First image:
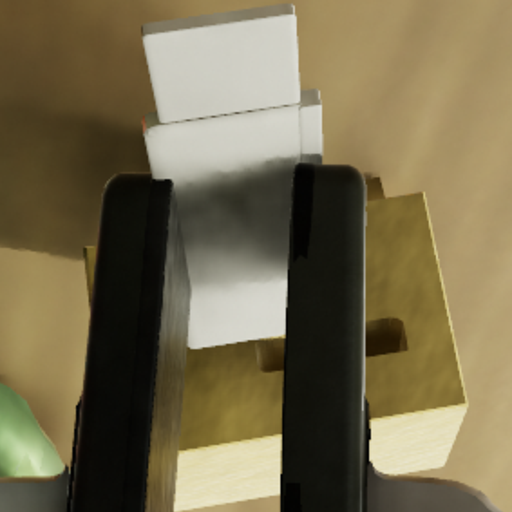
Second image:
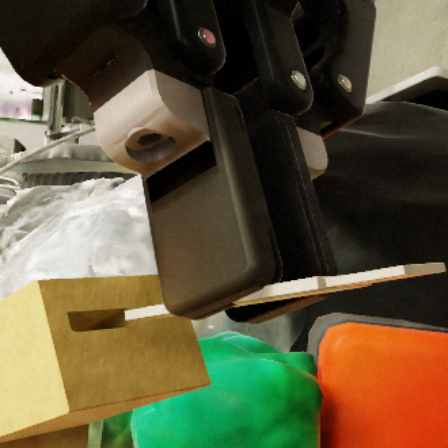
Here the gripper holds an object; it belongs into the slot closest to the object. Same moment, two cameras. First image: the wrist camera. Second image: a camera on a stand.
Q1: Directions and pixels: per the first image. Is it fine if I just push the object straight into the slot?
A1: No. Swing the object's rear end 11.5° toward the bottom of the picture, pivoting on its leading end. Shift the object 8.4 mm to the right. Then guide it straight in.
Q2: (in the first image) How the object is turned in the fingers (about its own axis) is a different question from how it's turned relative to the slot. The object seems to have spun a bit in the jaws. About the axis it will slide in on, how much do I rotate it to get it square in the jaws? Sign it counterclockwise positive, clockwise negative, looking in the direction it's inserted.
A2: -11.1°
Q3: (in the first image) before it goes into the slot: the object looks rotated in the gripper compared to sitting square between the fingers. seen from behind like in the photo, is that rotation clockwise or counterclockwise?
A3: counterclockwise
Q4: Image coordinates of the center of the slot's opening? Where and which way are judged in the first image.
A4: (331, 345)
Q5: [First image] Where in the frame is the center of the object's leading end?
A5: (254, 333)
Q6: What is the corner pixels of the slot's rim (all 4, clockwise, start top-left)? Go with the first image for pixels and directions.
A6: (254, 339), (401, 315), (408, 350), (259, 375)
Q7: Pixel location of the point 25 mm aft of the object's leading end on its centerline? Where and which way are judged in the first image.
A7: (242, 220)
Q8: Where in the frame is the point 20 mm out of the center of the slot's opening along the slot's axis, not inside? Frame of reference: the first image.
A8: (328, 298)
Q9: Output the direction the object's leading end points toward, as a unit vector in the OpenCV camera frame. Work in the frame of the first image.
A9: [0.02, 0.53, 0.85]
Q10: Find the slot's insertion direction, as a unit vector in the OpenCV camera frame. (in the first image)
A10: [0.04, 0.35, 0.94]
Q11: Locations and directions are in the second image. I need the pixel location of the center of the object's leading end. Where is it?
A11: (152, 313)
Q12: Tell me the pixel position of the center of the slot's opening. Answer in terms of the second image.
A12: (101, 319)
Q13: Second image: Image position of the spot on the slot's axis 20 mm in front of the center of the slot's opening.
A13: (169, 286)
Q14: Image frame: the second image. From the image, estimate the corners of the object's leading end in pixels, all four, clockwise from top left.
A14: (123, 311), (177, 305), (179, 315), (125, 322)
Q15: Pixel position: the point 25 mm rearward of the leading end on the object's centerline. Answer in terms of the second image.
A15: (249, 297)
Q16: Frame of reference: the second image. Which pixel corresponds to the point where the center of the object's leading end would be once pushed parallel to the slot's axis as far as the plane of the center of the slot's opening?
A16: (132, 322)
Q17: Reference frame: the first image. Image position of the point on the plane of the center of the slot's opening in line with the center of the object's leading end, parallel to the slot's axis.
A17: (258, 346)
